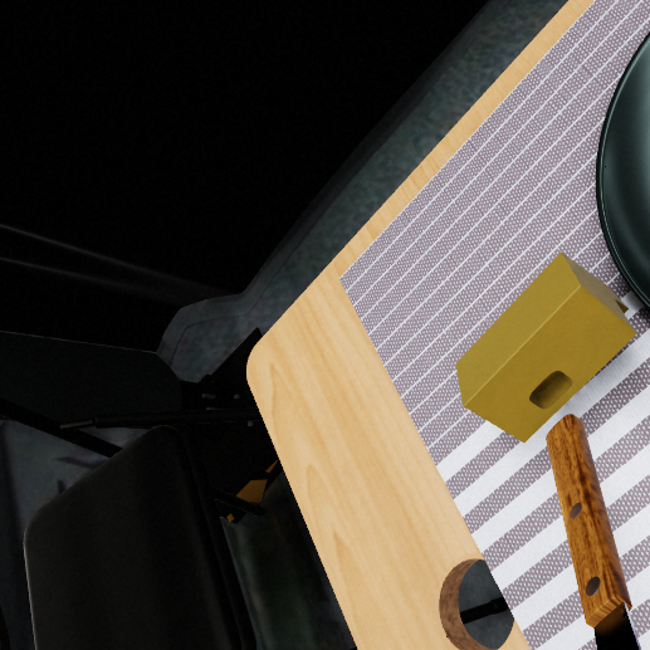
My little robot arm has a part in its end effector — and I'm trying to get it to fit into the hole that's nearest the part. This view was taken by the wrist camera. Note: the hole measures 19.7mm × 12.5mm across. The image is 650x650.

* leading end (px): [563, 427]
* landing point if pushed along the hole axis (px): [554, 401]
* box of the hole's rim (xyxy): [529, 371, 572, 408]
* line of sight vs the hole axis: 36.3°
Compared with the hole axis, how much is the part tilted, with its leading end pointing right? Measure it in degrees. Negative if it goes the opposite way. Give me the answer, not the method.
+3.4
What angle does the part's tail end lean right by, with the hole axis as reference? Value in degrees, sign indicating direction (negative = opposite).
-3.4
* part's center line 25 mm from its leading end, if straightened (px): [577, 465]
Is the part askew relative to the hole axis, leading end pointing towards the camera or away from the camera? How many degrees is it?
6.2° away
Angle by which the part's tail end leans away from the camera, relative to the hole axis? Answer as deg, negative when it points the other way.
-6.2
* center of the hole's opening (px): [550, 390]
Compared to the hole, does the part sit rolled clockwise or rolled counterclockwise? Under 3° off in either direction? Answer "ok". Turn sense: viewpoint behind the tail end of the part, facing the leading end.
ok
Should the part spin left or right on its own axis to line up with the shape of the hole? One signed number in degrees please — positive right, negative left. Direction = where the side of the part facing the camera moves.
+0.9
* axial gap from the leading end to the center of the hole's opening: 18.6 mm
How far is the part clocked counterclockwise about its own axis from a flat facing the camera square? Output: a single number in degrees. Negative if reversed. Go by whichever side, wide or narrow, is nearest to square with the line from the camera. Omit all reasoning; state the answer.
+35.0
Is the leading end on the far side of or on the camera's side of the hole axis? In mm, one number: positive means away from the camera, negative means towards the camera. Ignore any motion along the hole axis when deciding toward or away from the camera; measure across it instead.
+6.7
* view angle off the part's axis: 34.0°
